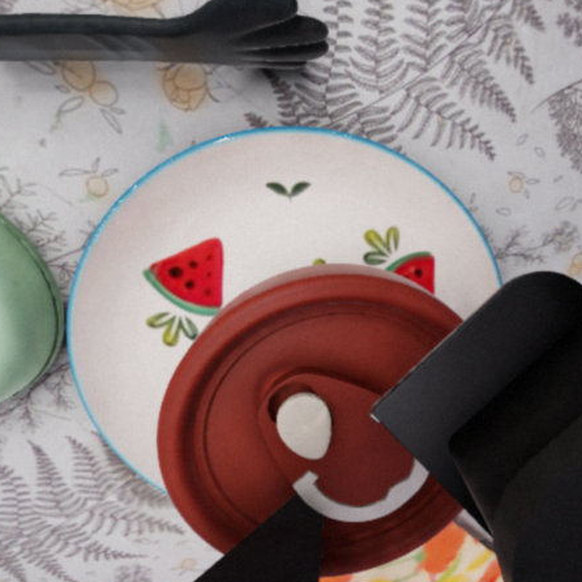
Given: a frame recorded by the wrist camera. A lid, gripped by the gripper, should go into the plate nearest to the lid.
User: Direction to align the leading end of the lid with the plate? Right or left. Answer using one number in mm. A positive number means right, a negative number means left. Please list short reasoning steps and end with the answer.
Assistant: Leading end at [338, 413], plate at [311, 365]
Gap along the axis ≈ 33.2 mm
Pushed straight in, it lands at [332, 372]
Its miss has a component of 19.5 px right
Scale that way ≈ 2.06 px/mm
Offset = 19.5 / 2.06 = 9.5 mm
=> -9.5
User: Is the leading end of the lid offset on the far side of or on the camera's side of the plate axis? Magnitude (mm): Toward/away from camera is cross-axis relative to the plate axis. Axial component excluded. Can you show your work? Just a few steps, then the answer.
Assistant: Leading end at [338, 413], plate at [311, 365]
Gap along the axis ≈ 33.2 mm
Pushed straight in, it lands at [332, 372]
Its miss has a component of 8.9 px away from the camera
Scale that way ≈ 1.83 px/mm
Offset = 8.9 / 1.83 = 4.9 mm
=> far side, 4.9 mm
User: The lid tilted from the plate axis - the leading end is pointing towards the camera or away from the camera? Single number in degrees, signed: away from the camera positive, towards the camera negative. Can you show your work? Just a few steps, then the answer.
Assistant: If it were straight, the lid would be seen about 36° from end-on
It's seen about 33° from end-on
Its back end leans 36 - 33 = 3° towards the camera, so its leading end points away from the camera
=> +3
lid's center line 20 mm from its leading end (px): [344, 447]
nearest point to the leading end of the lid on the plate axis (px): [313, 406]
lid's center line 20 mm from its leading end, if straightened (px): [344, 450]
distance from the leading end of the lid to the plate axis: 10.6 mm
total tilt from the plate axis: 3 degrees
